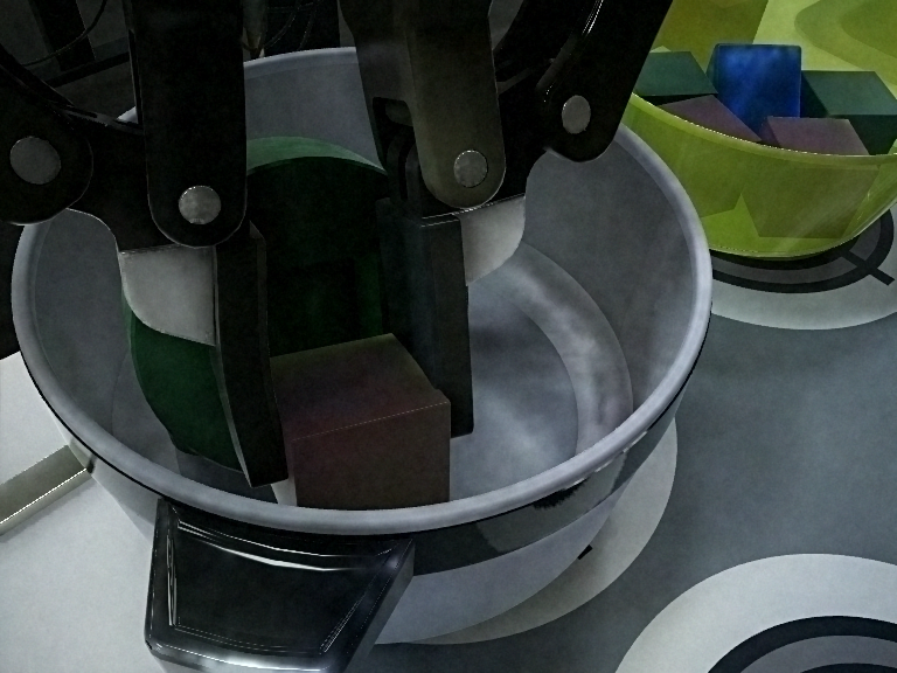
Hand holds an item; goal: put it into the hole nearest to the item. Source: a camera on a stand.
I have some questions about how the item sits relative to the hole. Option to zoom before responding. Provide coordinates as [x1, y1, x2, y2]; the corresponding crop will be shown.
[70, 210, 510, 650]
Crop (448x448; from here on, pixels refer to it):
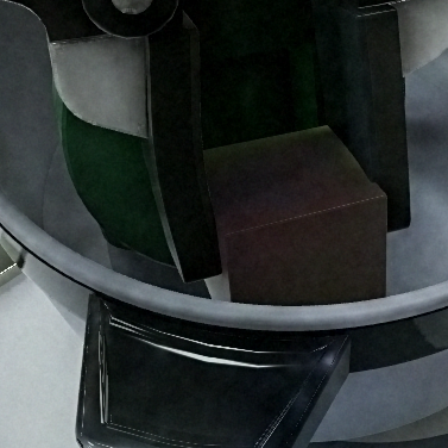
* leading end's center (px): (264, 199)
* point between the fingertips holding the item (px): (283, 225)
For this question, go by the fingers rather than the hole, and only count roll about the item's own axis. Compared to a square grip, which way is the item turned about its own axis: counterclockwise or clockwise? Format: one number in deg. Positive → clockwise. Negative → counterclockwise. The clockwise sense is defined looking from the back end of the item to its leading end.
1
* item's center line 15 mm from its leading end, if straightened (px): (291, 241)
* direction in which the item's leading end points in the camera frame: [-0.42, -0.43, 0.80]
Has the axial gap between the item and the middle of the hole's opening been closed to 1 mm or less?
no
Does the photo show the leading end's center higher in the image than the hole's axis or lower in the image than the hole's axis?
lower
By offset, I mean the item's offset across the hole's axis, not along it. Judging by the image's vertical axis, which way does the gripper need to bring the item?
Up
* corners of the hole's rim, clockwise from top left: (167, 69), (311, 42), (322, 168), (189, 201)
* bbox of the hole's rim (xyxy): [167, 42, 322, 201]
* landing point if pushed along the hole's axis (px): (251, 180)
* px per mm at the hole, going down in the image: 5.1
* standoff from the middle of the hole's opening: 8.0 mm
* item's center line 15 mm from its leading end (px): (291, 246)
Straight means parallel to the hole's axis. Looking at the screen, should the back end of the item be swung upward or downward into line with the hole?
upward
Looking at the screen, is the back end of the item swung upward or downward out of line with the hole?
downward
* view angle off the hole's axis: 28 deg
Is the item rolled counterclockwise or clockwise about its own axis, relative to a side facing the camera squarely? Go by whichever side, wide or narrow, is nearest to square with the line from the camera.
clockwise
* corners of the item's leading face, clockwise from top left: (185, 152), (328, 124), (331, 240), (201, 274)
